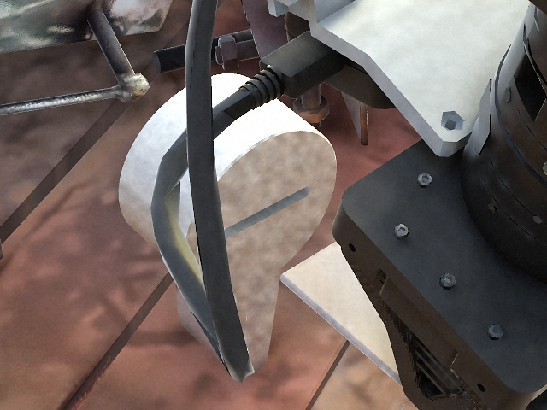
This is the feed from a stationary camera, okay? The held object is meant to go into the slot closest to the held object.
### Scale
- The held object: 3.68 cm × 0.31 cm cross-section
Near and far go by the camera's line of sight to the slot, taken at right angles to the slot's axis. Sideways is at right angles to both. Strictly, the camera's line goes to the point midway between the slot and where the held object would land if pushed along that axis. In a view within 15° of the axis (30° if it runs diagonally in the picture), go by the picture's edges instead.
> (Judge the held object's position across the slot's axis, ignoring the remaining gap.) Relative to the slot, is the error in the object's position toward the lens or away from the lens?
Away from the lens
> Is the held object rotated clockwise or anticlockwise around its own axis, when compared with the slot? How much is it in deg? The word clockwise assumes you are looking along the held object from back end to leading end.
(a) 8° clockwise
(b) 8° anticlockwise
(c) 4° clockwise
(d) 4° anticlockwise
d
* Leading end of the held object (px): (324, 250)
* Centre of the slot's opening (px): (263, 214)
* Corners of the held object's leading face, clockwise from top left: (279, 274), (367, 221), (367, 228), (279, 281)
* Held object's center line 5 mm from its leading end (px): (334, 259)
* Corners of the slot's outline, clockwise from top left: (217, 233), (309, 185), (308, 195), (216, 243)
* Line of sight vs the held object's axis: 58°
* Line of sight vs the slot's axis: 56°
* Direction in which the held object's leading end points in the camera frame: [-0.63, -0.53, 0.56]
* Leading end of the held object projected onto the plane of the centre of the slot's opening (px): (277, 211)
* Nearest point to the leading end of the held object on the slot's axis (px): (310, 254)
